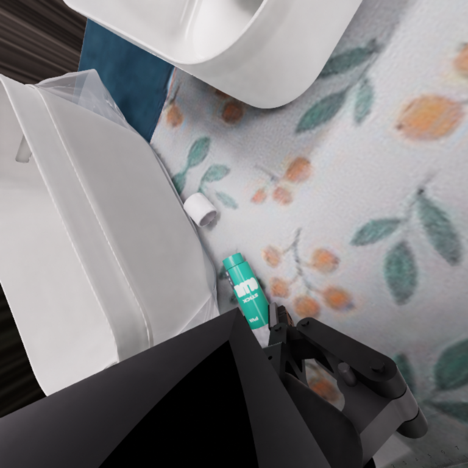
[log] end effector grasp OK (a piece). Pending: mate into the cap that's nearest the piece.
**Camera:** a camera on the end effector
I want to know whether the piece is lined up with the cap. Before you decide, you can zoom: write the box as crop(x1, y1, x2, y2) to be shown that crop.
crop(150, 150, 310, 310)
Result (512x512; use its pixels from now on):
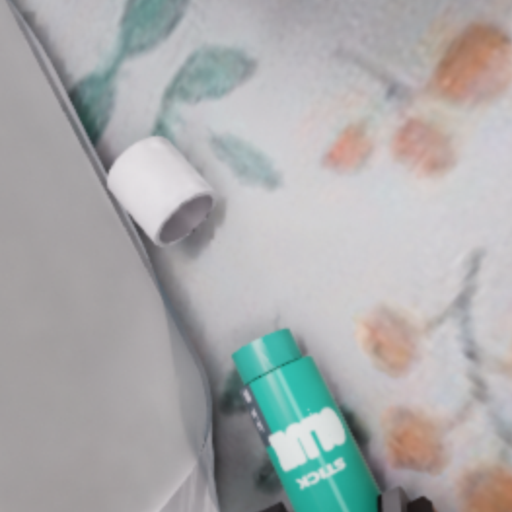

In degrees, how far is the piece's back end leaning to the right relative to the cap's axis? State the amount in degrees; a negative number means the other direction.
-15

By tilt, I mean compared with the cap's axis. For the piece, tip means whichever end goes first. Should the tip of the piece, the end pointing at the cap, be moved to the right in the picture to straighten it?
No

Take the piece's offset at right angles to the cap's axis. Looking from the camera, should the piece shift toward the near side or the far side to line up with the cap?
Near side

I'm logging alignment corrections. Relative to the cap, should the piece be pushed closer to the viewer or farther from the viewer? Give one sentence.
It should be pushed closer to the viewer.

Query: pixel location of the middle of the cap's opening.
(186, 219)

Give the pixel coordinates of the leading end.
(260, 342)

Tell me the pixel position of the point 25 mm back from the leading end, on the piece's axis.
(297, 419)

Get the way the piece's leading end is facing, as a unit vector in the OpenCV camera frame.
[-0.43, -0.87, 0.24]

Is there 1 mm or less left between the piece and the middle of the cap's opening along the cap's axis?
No

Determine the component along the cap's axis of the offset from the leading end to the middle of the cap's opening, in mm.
42.5

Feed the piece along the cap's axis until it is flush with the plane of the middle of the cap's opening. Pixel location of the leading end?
(173, 240)

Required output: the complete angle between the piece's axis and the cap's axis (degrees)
15
